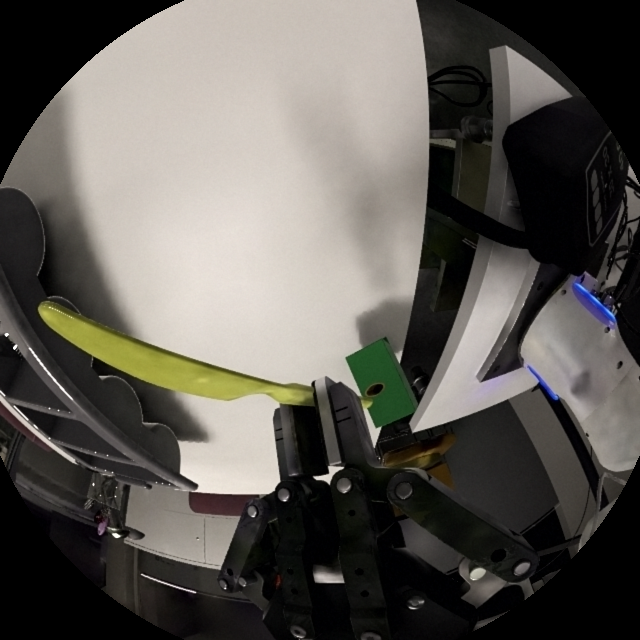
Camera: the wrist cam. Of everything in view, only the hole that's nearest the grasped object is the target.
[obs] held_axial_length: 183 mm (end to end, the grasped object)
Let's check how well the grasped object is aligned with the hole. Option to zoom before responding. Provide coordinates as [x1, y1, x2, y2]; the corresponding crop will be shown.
[330, 350, 430, 450]
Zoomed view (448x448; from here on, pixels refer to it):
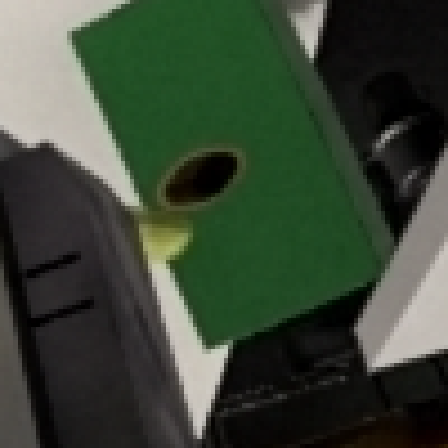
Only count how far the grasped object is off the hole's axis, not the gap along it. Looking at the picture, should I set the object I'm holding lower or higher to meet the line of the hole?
higher
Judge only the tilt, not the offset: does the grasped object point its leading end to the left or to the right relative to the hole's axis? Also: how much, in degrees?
Hard to tell from this view: probably between 11 deg left and 17 deg right. I'd look again from closer, or from another side.
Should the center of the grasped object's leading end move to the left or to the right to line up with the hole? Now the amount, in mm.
0 mm
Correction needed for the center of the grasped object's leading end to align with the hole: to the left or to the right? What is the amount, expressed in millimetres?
0 mm
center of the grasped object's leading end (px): [164, 241]
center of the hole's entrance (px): [200, 178]
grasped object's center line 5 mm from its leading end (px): [155, 240]
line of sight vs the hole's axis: 12 deg
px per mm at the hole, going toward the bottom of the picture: 5.1
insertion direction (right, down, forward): [0.42, 0.21, 0.88]
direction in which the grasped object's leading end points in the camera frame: [0.47, 0.35, 0.81]
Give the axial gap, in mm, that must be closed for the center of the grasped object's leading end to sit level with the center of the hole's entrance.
Unclear when looking along the axis: probably 20 to 42 mm. A look from the side would settle it.
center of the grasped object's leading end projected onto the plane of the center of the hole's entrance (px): [201, 223]
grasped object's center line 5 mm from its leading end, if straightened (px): [157, 245]
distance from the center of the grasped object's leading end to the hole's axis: 9 mm
